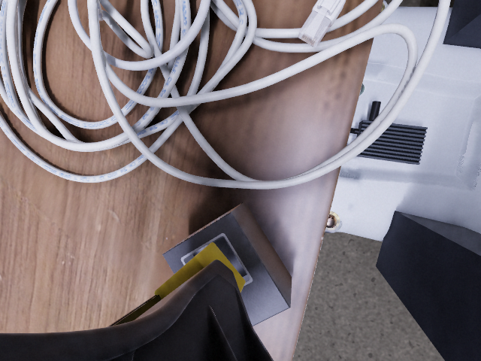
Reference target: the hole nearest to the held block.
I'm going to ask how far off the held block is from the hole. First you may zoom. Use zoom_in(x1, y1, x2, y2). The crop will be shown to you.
zoom_in(160, 230, 290, 360)
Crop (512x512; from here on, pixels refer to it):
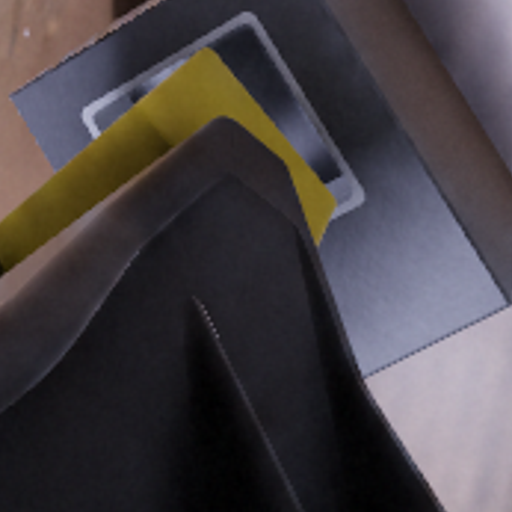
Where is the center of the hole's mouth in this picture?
[219, 154]
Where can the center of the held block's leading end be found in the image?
[202, 181]
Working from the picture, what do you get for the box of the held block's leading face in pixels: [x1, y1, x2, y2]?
[70, 41, 342, 319]
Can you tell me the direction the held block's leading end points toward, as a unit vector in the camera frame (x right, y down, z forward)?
[0.21, -0.04, 0.98]
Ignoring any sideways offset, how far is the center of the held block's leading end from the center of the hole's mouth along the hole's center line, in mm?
10.3 mm
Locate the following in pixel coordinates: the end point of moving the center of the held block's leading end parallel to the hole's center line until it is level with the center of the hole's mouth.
[226, 149]
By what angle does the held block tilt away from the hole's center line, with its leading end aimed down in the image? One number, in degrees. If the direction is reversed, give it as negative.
2
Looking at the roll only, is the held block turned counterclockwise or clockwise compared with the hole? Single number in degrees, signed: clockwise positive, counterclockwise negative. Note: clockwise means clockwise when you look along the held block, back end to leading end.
-9
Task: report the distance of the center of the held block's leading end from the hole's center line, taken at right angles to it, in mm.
1.1 mm
